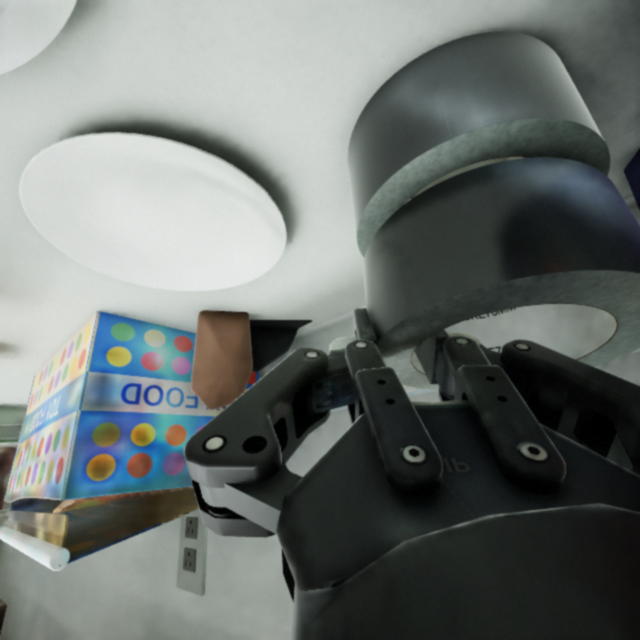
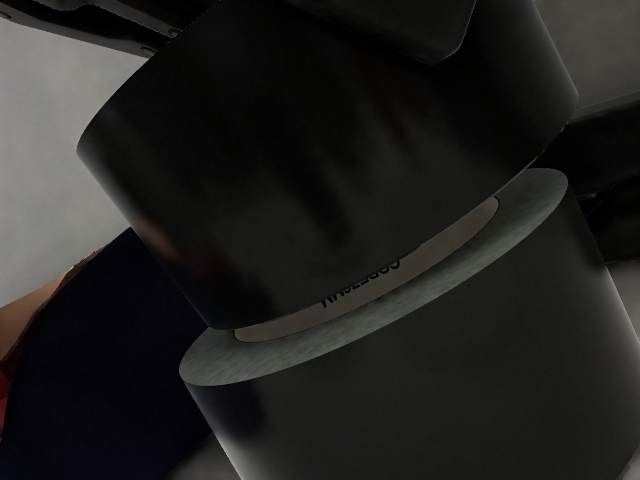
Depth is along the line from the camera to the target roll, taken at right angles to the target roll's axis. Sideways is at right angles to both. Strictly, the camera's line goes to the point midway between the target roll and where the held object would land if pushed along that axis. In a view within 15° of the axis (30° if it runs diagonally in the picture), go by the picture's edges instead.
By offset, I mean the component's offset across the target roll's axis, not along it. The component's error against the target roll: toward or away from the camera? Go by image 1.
Away

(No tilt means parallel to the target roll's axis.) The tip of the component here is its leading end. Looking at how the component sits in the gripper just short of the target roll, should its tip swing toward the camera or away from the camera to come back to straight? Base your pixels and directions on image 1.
Its tip should swing 7° toward the camera.
